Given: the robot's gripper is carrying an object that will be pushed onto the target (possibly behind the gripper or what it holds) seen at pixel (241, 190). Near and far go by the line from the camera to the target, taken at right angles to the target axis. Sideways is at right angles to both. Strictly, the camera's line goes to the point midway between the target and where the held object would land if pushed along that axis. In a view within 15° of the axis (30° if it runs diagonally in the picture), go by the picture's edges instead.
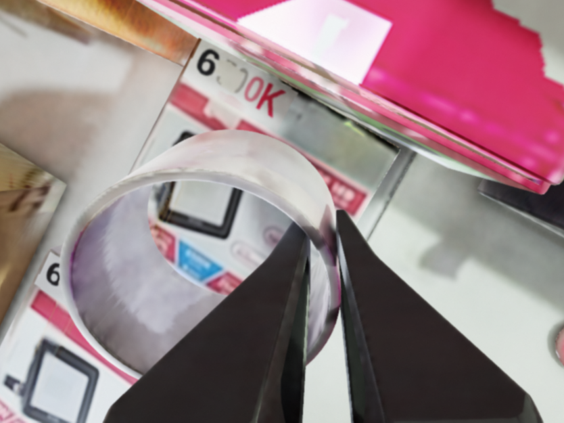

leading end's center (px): (239, 223)
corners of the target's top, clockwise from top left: (199, 31), (402, 148), (282, 348), (98, 226)
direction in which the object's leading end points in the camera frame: [-0.01, -0.32, 0.95]
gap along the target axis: 16.6 mm
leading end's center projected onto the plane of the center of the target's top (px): (253, 216)
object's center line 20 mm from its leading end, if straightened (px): (217, 235)
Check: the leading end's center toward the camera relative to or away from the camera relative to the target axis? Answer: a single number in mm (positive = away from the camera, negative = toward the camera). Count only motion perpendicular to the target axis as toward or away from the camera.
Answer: -0.8
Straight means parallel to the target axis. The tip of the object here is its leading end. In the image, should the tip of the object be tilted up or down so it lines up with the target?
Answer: down
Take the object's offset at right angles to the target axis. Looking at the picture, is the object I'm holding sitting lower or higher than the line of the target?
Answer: lower
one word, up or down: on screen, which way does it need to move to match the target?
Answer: up
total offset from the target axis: 13.2 mm
